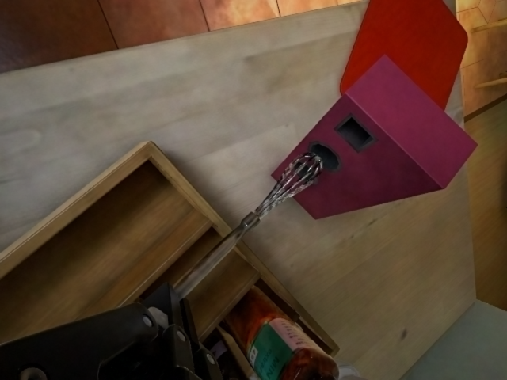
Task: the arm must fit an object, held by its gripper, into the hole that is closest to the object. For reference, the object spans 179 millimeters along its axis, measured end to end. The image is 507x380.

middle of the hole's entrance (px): (324, 157)
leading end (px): (318, 157)
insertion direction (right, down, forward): [0.69, -0.68, 0.26]
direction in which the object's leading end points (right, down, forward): [0.71, -0.66, 0.24]
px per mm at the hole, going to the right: 1.6
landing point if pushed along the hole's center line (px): (322, 152)
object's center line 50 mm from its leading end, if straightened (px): (264, 212)

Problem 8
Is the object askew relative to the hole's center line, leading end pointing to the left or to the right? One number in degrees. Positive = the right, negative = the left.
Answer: +2

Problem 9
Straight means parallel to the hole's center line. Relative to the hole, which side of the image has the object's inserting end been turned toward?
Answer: Right

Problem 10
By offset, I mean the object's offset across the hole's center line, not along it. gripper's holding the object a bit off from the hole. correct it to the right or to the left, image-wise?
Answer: to the right

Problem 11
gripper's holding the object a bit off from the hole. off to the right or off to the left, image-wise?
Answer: to the left

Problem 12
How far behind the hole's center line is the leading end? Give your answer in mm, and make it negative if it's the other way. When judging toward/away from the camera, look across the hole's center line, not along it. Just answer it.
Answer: -2
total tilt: 2°
